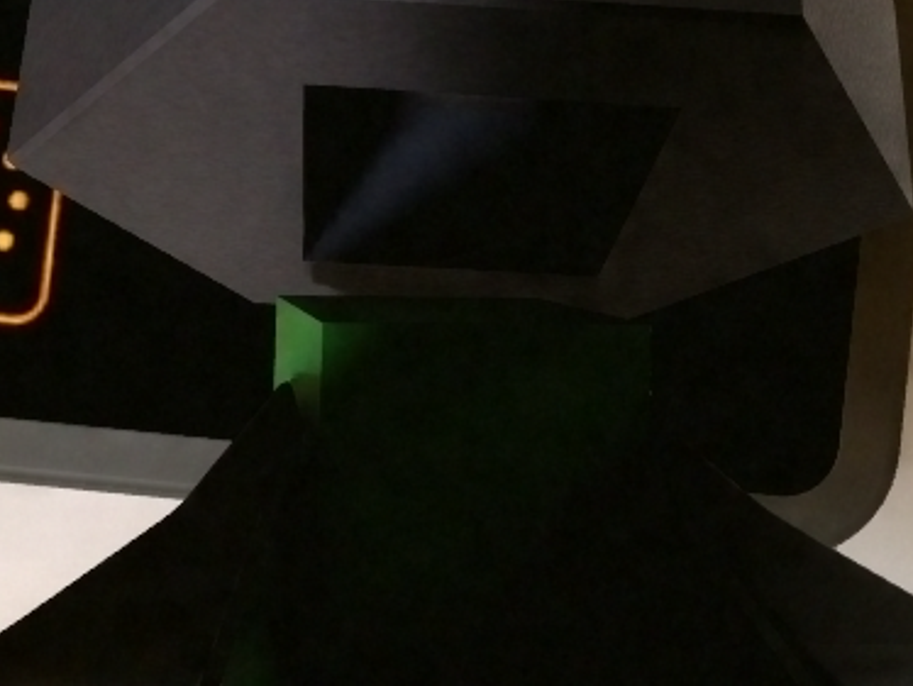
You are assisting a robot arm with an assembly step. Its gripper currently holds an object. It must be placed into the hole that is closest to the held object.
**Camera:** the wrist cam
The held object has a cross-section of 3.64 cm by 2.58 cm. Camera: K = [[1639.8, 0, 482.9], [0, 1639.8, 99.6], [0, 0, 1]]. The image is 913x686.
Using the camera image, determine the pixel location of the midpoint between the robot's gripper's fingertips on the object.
[438, 415]
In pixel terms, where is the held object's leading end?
[444, 308]
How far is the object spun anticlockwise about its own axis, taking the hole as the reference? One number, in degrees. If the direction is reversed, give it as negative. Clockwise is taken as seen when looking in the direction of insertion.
-7
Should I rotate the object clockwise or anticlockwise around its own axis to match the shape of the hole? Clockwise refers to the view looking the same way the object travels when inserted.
anticlockwise
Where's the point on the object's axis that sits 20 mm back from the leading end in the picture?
[439, 540]
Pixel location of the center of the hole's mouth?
[470, 193]
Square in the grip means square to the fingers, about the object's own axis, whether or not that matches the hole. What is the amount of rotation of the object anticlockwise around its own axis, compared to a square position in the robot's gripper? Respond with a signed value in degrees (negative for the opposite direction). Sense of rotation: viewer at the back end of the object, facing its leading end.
-9
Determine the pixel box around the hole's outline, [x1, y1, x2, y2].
[302, 84, 681, 276]
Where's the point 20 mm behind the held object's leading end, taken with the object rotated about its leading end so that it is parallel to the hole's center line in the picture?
[437, 541]
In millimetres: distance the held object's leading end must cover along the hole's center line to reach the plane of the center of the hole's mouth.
9 mm
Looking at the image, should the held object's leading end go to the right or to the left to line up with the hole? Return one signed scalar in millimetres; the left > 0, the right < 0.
-2
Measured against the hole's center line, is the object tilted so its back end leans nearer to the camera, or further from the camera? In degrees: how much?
22 deg further
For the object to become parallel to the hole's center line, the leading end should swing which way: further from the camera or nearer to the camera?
further
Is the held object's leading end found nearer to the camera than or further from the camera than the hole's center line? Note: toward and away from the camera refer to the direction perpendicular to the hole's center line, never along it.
further
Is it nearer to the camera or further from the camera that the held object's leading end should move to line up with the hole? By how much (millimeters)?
4 mm nearer
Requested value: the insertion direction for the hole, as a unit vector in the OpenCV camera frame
[0.02, -0.90, 0.43]
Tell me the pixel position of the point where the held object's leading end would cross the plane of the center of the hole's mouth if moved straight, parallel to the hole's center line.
[447, 209]
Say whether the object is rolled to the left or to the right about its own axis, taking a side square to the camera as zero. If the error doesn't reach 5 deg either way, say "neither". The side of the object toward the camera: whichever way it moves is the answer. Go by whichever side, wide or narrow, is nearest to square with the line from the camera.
right
